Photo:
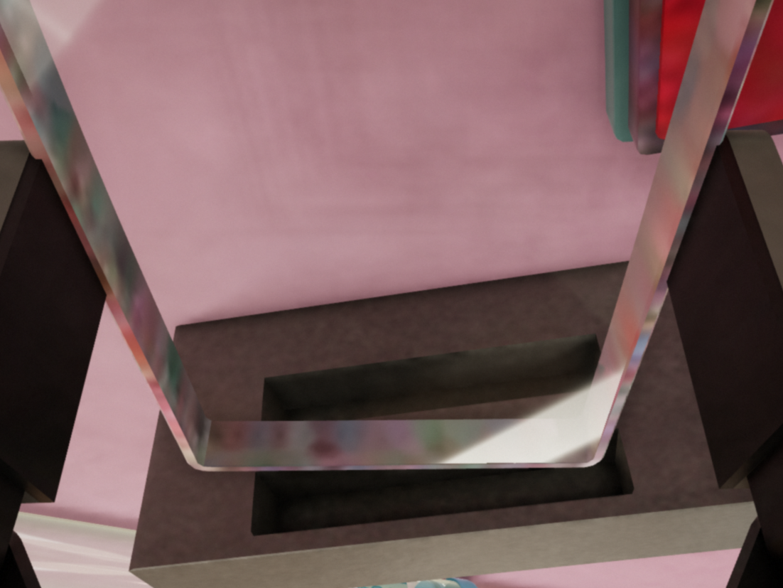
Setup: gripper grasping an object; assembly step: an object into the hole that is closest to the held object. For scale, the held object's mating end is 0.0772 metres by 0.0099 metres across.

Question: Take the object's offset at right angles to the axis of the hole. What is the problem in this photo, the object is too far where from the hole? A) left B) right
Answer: A
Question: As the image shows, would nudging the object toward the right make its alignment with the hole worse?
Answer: No
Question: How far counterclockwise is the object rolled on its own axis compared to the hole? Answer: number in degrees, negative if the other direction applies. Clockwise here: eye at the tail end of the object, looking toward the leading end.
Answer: -1
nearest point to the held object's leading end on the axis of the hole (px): (416, 431)
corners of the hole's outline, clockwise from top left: (255, 471), (619, 428), (635, 493), (249, 536)
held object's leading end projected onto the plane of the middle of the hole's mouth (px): (417, 497)
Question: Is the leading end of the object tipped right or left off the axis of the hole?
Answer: left
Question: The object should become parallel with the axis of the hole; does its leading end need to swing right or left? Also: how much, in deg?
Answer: 12 degrees right
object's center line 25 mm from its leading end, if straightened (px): (367, 379)
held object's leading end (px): (396, 448)
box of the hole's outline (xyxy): [249, 428, 635, 536]
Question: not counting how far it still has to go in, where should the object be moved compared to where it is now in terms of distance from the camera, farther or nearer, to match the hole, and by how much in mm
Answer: farther, 1.8 mm
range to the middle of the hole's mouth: 16.3 cm
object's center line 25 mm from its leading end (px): (398, 369)
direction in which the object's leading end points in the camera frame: [-0.03, 0.66, 0.75]
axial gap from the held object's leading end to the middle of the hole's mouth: 23.4 mm
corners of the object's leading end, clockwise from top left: (200, 427), (587, 424), (597, 469), (191, 473)
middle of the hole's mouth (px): (434, 482)
